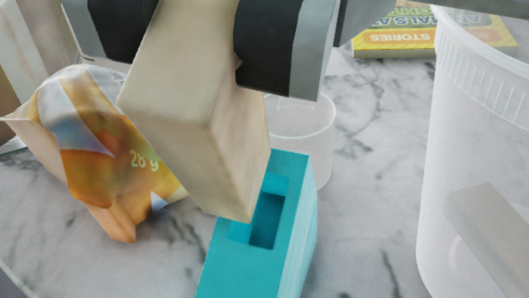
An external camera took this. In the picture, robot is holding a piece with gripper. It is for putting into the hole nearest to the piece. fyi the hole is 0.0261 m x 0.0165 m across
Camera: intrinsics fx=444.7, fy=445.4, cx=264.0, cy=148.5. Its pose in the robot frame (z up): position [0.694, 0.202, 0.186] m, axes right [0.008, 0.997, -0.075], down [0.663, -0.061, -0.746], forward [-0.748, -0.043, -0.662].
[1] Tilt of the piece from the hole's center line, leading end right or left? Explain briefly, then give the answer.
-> Leading end at (238, 180)
50 mm back along its center line: (210, 110)
If it were straight, that would be at (187, 118)
The difference has a component of 22.7 px right
At about 4.6 px/mm, that's 22.7 / 4.6 = 4.9 mm
Its tail end leans asin(4.9 / 50) = 6° that way, so its leading end points left
Answer: left

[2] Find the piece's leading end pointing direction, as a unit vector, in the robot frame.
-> [-0.46, 0.00, -0.89]

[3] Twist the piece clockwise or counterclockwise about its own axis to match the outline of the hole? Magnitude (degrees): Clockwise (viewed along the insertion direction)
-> counterclockwise, 1°

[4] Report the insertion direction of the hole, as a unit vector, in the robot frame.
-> [-0.48, 0.10, -0.87]

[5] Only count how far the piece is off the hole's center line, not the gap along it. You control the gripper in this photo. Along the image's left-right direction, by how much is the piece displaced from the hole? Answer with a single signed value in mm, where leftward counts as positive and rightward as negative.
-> +3.6 mm

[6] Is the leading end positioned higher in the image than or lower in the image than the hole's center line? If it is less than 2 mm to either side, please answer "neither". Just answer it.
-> higher

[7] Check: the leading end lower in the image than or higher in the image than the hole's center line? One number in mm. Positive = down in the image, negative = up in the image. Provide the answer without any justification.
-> -5.0

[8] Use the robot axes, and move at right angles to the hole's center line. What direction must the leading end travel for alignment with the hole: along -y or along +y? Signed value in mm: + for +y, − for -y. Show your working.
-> Move right ≈ 3.6 mm, along [0.08, 0.99, 0.06]
Move down in the image ≈ 5.0 mm, along [0.87, -0.04, -0.48]
y: 3.6 × 0.99 + 5.0 × -0.04 = 3.4 mm
Answer: 3.4

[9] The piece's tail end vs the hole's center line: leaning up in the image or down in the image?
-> up

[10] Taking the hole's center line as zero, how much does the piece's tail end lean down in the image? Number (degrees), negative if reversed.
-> -2

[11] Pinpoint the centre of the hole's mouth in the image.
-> (258, 207)

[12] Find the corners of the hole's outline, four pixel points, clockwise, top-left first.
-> (245, 168), (290, 177), (272, 250), (226, 239)

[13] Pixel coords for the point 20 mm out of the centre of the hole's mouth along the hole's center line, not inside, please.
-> (247, 194)

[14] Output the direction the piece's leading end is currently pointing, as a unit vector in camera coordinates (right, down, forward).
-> [0.06, 0.36, 0.93]

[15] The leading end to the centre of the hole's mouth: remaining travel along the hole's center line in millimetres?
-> 18.0 mm

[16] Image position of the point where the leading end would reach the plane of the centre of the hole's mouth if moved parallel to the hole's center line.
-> (248, 194)
